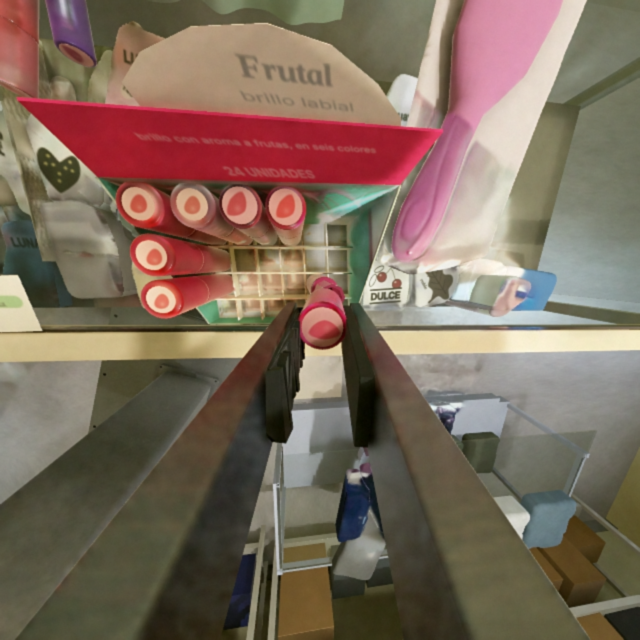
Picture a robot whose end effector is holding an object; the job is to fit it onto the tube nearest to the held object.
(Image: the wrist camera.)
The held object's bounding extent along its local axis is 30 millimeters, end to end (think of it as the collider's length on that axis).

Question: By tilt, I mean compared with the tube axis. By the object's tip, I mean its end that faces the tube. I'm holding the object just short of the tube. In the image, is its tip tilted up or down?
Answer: Up
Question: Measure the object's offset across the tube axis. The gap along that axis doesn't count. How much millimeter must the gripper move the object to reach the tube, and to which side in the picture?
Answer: 5 mm to the right
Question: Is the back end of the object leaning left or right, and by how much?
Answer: Left, 8°
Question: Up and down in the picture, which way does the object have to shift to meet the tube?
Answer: Up
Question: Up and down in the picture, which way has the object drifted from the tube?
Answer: Down
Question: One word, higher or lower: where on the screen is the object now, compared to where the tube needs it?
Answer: lower
